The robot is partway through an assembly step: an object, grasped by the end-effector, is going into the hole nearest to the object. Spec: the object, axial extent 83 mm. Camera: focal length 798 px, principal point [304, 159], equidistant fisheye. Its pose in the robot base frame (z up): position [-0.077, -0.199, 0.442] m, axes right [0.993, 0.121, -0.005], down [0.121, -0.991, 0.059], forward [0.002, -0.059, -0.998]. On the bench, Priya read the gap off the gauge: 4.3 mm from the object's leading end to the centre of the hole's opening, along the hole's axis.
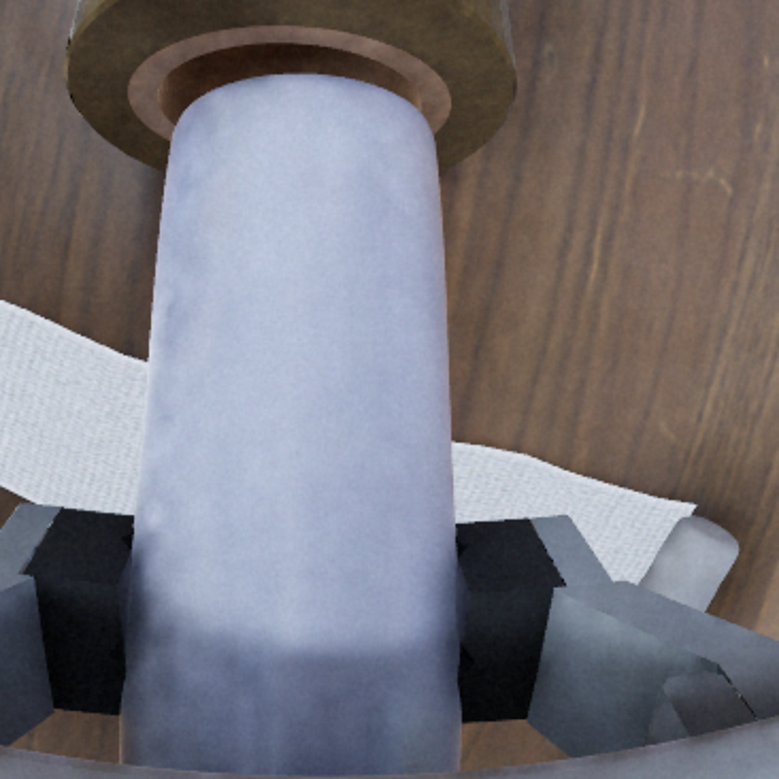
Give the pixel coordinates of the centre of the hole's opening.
[288, 107]
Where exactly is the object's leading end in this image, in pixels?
[303, 138]
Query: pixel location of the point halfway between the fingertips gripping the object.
[293, 566]
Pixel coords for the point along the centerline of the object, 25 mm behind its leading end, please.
[299, 313]
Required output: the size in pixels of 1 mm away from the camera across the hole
3.7
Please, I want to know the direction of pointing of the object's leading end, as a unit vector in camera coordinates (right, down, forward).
[0.02, -0.85, 0.53]
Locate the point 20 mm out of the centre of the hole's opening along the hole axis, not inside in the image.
[282, 246]
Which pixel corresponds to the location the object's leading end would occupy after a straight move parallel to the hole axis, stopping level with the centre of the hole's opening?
[304, 110]
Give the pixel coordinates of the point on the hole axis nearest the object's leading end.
[287, 135]
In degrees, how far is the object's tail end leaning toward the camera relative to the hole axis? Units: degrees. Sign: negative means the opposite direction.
6
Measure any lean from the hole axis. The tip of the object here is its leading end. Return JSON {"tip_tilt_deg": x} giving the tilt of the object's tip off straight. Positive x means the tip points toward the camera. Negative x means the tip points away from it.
{"tip_tilt_deg": -6}
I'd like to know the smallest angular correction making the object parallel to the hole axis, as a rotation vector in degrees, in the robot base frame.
[6, 0, -1]
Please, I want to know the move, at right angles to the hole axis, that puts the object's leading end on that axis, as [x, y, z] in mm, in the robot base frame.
[-2.2, 0.1, 0.6]
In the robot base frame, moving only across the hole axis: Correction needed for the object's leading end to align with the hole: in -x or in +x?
-x
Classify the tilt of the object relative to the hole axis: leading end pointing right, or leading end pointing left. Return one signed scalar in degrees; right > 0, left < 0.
-1
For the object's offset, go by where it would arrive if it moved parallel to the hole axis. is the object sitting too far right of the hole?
yes
